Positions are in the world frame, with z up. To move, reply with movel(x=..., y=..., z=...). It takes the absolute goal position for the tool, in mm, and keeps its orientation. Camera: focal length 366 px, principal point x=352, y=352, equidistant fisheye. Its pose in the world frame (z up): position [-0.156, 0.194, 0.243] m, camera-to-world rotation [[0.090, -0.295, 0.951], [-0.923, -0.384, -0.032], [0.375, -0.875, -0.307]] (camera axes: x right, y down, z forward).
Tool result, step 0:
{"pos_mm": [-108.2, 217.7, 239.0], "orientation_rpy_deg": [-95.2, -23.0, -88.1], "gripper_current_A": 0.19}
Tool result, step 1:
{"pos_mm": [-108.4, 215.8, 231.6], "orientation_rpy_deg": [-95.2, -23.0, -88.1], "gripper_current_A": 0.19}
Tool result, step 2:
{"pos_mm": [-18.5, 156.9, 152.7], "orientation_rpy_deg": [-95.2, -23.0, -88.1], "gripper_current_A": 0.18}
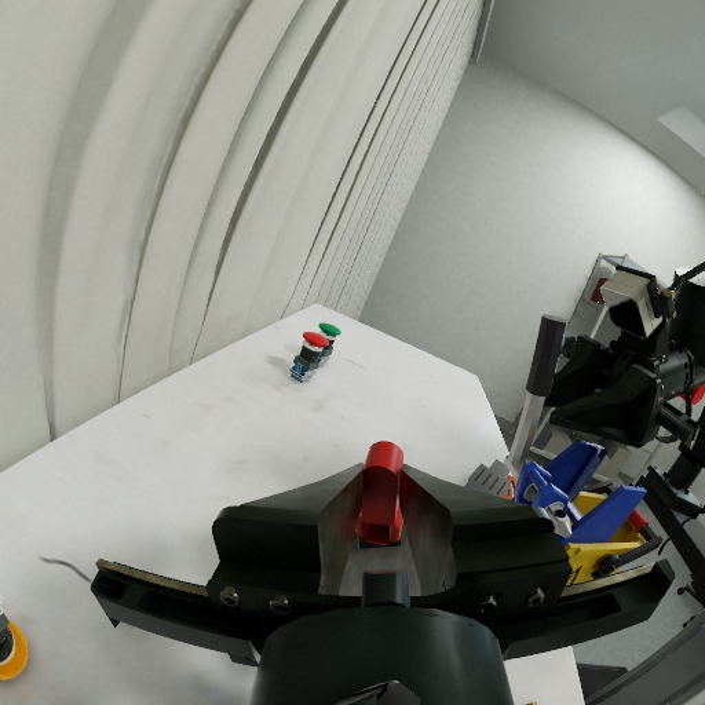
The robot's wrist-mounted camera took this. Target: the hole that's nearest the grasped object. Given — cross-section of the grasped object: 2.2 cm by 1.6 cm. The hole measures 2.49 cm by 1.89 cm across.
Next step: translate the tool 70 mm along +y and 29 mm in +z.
movel(x=-18.5, y=226.9, z=181.7)

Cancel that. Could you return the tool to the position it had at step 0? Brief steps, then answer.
Now at [-18.5, 156.9, 152.7]
Move by [-89.7, 60.8, 86.3]
x: -18.5 - 89.7 = -108.2
y: 156.9 + 60.8 = 217.7
z: 152.7 + 86.3 = 239.0
So: movel(x=-108.2, y=217.7, z=239.0)

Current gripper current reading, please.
0.18 A
